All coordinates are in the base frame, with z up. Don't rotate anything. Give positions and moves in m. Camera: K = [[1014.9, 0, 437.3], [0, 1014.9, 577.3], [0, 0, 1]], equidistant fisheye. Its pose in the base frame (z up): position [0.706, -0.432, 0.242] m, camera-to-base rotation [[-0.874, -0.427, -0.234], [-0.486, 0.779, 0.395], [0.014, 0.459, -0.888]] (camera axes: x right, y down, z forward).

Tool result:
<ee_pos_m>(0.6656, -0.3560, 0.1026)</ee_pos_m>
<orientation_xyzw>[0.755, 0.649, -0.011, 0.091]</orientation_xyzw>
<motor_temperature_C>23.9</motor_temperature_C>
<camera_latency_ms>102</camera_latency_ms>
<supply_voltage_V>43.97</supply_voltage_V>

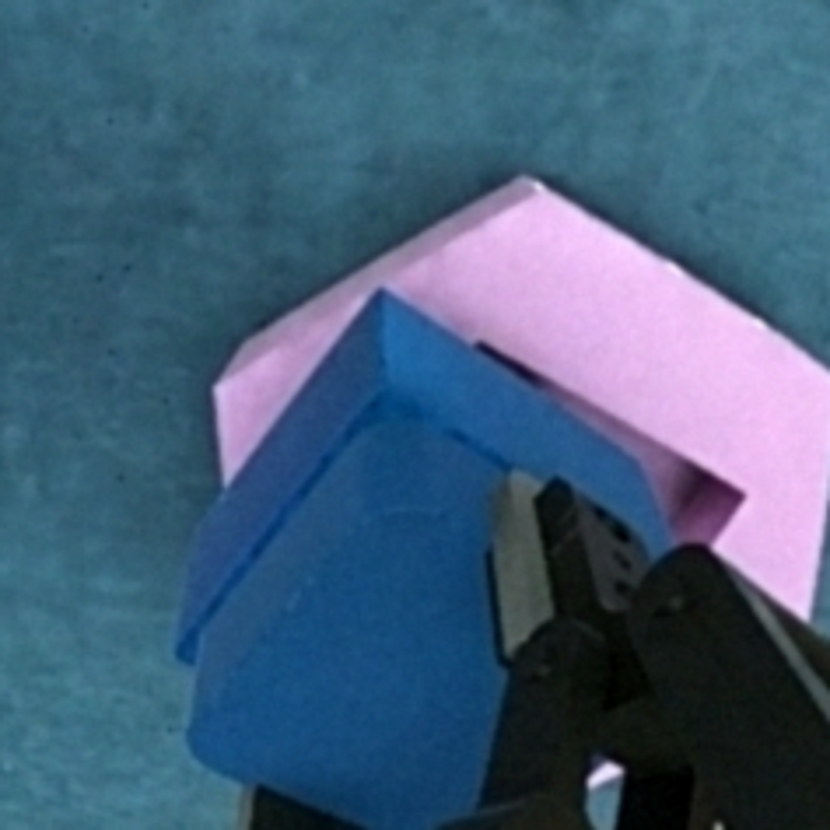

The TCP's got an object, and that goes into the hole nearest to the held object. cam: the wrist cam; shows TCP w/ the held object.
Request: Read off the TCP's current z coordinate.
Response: 0.1026
